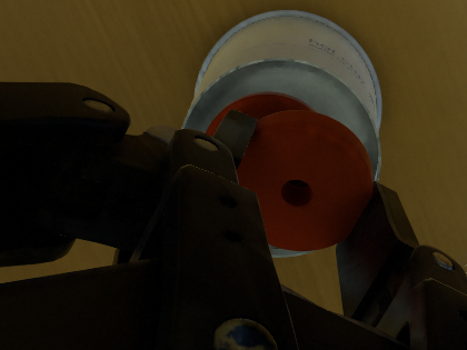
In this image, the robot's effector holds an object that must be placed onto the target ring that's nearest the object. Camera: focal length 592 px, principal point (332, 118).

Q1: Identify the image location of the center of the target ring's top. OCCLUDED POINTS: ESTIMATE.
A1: (267, 162)
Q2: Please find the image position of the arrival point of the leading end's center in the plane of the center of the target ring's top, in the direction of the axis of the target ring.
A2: (301, 164)
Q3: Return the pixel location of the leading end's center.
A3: (301, 172)
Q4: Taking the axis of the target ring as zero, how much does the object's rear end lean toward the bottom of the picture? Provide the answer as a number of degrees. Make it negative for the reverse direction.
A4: 16.6
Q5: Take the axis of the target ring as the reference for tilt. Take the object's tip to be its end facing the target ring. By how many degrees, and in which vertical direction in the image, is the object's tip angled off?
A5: 16.6° up
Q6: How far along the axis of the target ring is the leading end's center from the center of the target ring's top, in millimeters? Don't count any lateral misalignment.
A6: Unclear from nearly end-on: about 4 to 21 mm. A side view would help.
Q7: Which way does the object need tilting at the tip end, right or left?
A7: Left
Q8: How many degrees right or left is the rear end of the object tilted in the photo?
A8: 6.6° left.
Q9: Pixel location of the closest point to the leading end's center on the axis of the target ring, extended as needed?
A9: (265, 170)
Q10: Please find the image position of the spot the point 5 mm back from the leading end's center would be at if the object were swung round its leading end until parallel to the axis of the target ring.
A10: (301, 177)
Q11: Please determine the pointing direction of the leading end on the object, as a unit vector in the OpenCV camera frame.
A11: [0.07, -0.44, 0.90]
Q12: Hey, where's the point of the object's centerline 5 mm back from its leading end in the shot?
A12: (298, 182)
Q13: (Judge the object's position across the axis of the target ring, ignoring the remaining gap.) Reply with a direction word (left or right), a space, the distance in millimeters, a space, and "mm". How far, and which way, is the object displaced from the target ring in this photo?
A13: right 9.3 mm
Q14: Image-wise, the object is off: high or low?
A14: Low
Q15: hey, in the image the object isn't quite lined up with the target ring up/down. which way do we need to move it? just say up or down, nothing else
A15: up
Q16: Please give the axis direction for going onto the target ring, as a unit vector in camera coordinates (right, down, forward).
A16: [-0.05, -0.16, 0.99]
